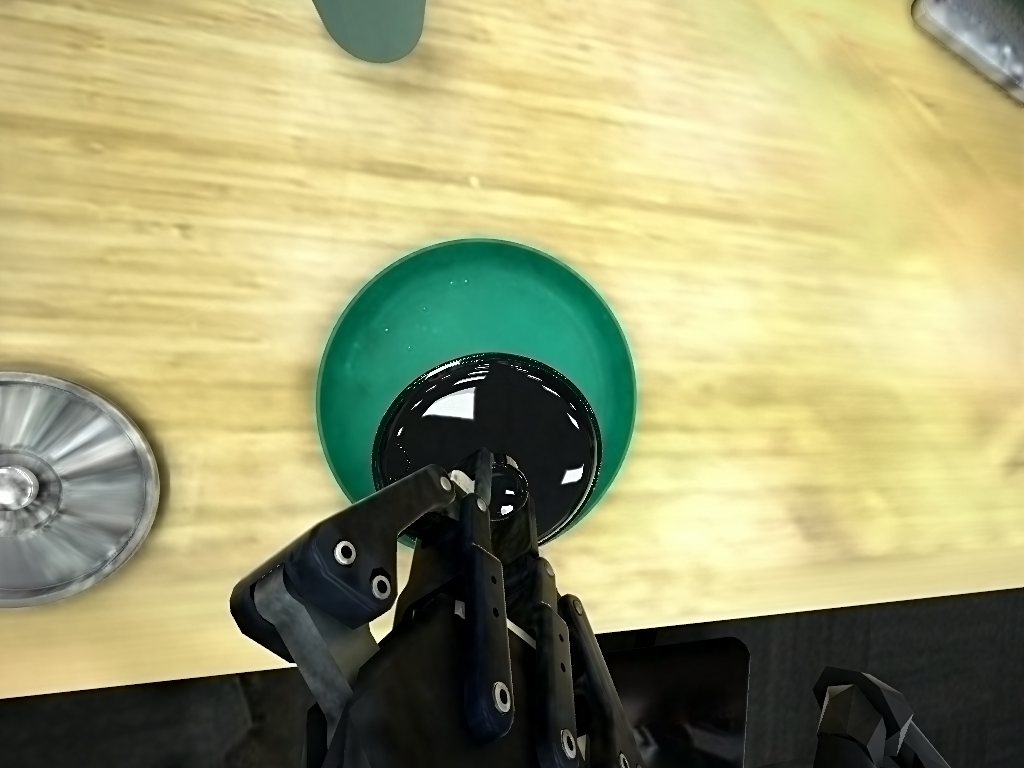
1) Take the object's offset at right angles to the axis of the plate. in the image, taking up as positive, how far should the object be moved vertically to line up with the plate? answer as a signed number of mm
+31 mm
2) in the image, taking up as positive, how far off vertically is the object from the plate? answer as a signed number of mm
-31 mm
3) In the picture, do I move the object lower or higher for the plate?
Move it higher in the picture.
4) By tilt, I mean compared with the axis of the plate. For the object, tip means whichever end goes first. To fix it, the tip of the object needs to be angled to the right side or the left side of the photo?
It needs to be angled to the left side.
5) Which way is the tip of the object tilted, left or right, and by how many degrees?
Right, 3 degrees
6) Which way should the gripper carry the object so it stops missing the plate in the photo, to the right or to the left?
It should carry it to the right.
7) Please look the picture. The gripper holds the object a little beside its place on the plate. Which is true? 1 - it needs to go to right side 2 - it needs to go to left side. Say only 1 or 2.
1
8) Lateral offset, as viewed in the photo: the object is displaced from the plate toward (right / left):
Left
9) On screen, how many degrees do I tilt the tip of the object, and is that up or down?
14°, down
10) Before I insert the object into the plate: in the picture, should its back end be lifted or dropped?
Lifted
